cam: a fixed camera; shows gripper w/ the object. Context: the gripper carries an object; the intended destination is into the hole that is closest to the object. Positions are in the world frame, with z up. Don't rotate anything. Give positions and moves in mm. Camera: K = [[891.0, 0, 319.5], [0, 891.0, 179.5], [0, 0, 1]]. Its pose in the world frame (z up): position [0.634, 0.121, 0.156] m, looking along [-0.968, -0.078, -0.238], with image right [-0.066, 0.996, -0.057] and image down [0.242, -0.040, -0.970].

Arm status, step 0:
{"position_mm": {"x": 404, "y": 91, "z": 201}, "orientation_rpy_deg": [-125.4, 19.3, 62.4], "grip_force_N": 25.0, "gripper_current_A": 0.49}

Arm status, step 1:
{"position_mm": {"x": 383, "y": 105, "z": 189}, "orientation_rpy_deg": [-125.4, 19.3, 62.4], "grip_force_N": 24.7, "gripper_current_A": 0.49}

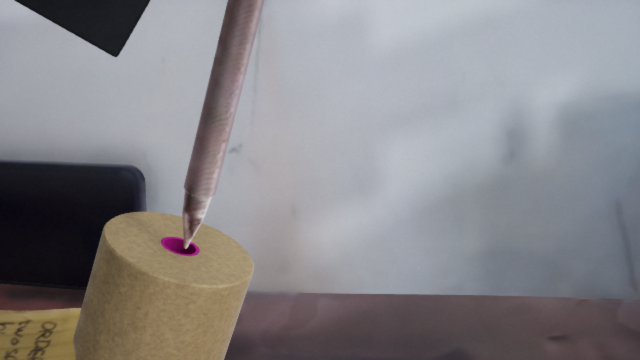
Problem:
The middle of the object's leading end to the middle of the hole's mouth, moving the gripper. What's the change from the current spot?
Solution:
{"x": -8, "y": -3, "z": -2}
